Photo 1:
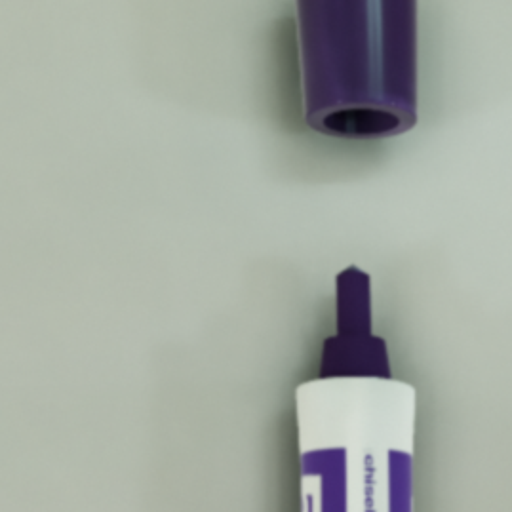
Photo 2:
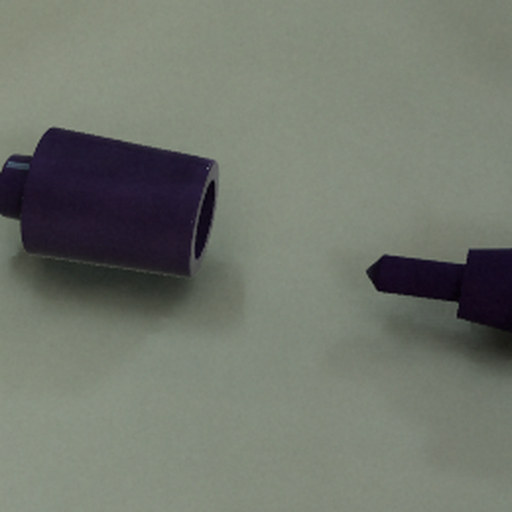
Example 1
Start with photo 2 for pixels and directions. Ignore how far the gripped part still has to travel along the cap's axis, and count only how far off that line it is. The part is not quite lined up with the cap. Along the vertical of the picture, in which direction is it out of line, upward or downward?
Downward
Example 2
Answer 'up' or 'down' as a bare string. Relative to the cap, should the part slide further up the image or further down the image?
up
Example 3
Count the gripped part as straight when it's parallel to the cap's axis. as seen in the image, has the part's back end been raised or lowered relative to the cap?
it's been raised.
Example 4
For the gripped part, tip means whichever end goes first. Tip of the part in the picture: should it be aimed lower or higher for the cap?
higher
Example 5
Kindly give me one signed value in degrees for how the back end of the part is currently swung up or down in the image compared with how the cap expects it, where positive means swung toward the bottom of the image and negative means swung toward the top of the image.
-3°
